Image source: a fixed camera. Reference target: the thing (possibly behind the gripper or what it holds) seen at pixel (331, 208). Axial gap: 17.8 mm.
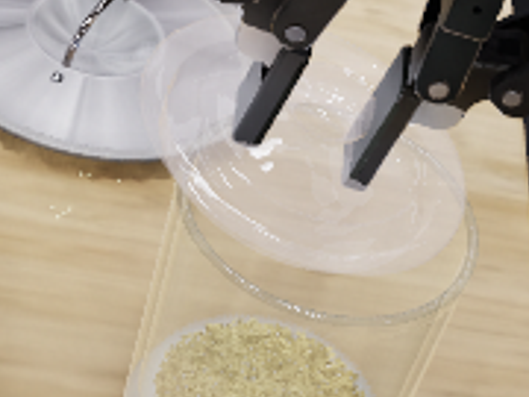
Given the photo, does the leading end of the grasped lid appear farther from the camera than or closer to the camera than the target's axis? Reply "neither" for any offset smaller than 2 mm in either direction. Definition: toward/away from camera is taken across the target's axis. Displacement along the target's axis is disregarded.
Closer
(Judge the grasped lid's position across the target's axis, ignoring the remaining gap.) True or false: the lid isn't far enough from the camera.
True
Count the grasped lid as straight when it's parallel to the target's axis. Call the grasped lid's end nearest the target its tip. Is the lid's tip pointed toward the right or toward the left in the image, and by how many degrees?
Toward the left, 9°
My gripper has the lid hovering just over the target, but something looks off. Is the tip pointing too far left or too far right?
Too far left.
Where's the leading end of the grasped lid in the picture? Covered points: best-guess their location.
[291, 169]
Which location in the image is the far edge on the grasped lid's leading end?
[319, 89]
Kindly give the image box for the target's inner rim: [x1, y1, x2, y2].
[188, 108, 468, 315]
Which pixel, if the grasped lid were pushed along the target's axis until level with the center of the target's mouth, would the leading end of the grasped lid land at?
[276, 215]
